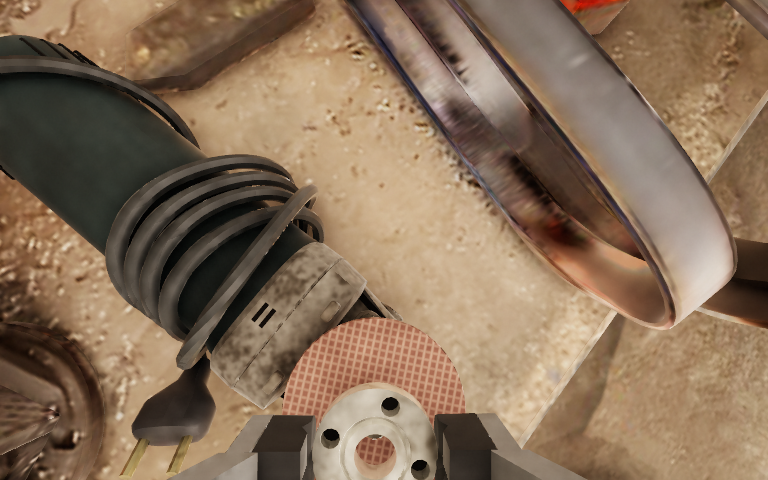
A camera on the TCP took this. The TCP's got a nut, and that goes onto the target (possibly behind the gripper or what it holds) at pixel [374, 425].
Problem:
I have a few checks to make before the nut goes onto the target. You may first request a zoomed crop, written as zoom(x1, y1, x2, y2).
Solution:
zoom(260, 280, 460, 480)
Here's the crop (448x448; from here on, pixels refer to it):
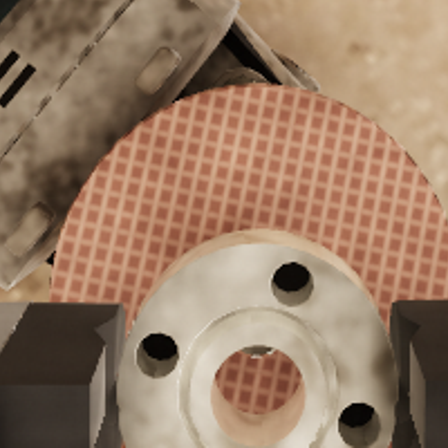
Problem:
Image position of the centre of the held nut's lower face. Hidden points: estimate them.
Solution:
(258, 366)
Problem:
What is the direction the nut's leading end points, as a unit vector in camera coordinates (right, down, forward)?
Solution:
[-0.02, 0.10, 0.99]
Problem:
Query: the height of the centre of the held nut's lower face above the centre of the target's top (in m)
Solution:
0.021 m
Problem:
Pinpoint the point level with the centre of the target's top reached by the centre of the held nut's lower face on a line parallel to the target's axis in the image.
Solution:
(258, 296)
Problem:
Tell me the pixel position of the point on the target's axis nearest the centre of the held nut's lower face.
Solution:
(255, 405)
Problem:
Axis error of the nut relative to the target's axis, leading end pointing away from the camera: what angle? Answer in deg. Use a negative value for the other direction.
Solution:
-1
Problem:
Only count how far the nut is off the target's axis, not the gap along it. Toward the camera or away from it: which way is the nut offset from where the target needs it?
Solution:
Toward
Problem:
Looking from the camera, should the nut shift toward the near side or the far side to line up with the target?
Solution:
Far side
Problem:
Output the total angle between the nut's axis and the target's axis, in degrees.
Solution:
1°
